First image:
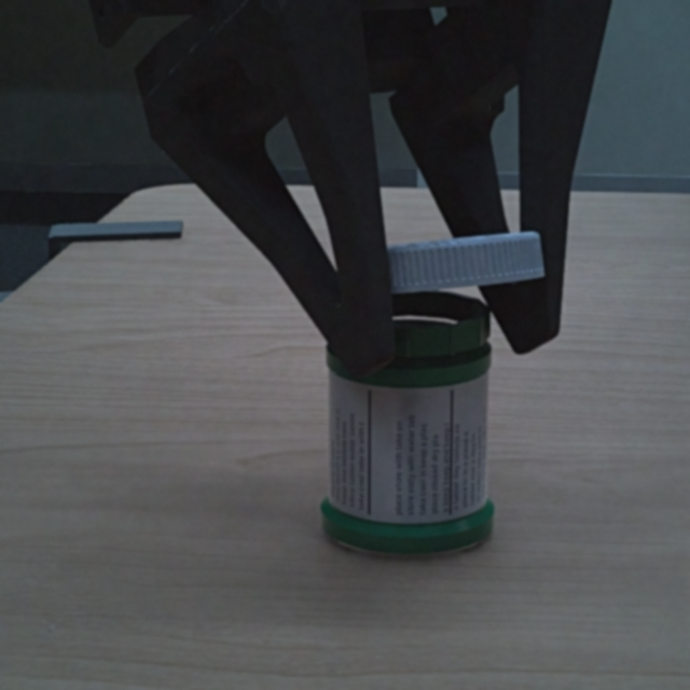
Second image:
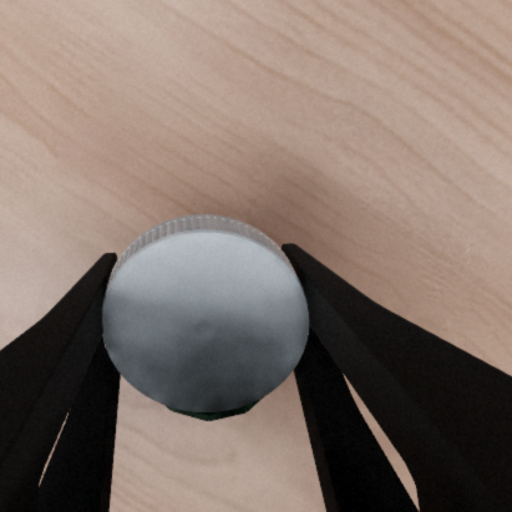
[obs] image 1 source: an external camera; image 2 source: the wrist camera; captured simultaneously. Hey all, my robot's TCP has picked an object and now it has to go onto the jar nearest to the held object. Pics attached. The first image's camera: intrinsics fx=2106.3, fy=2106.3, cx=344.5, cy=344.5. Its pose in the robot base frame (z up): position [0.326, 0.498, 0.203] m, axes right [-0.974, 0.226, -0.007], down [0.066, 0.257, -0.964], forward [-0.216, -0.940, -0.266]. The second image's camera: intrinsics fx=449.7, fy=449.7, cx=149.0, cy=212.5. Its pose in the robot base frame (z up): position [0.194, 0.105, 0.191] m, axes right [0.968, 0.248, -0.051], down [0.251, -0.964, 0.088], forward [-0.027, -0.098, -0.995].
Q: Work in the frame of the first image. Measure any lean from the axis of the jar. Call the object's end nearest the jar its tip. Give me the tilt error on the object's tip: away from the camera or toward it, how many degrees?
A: Toward the camera, 12°

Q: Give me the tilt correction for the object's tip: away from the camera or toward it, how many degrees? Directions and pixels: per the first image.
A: Away from the camera, 12°

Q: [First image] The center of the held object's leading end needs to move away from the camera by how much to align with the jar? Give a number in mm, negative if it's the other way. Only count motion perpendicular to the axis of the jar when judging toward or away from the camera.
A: 9.8

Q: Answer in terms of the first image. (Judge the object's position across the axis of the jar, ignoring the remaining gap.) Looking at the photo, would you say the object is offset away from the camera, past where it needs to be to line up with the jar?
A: No

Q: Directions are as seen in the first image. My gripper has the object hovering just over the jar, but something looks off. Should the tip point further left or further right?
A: Further left.

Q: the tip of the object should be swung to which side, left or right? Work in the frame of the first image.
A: left
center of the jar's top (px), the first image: (409, 307)
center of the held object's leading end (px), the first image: (447, 284)
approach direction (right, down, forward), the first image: [0.01, 0.96, 0.27]
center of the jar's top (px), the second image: (208, 349)
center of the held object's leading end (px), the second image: (201, 305)
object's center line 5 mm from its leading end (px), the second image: (202, 317)
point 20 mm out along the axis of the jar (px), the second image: (217, 390)
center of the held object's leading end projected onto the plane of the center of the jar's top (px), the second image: (199, 295)
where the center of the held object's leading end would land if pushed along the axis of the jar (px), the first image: (447, 318)
